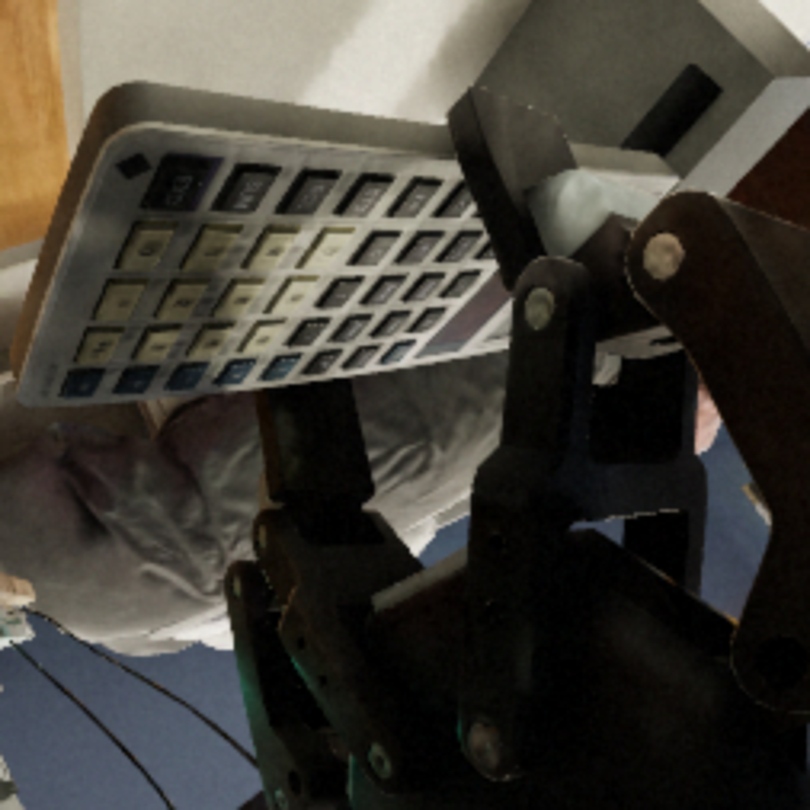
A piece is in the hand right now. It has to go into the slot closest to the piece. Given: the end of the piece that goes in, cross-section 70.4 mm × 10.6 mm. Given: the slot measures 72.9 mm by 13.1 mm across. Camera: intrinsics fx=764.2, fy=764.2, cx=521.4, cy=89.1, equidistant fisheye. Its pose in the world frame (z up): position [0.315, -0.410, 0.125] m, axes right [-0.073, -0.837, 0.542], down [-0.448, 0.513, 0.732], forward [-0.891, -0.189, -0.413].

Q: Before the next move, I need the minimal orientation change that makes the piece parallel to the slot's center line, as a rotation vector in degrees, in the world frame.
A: [4, -5, 6]
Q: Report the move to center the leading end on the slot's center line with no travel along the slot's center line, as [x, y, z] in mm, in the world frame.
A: [6.7, -7.0, -19.0]
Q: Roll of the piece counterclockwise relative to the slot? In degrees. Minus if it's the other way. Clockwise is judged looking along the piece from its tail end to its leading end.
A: 1
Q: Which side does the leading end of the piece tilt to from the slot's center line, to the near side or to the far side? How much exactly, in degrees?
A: 3° to the far side
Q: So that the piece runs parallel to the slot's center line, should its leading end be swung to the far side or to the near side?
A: Near side
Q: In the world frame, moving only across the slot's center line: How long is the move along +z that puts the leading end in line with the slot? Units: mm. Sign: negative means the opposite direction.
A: -19
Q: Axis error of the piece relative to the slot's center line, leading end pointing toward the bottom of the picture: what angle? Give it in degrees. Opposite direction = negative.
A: 8
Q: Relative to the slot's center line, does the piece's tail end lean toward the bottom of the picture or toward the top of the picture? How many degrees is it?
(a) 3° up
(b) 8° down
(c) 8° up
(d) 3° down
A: c
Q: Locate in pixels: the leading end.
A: (579, 256)
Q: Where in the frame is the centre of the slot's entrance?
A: (632, 162)
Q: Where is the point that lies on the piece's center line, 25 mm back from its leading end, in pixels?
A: (519, 261)
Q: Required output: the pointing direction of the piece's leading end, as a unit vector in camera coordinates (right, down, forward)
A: [0.62, 0.13, 0.77]
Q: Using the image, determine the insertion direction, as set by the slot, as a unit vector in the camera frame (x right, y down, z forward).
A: [0.63, -0.03, 0.78]
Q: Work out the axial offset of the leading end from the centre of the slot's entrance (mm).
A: 36
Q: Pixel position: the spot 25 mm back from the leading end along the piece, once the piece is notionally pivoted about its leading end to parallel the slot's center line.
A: (518, 277)
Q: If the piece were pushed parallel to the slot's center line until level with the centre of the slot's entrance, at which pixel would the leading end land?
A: (648, 231)
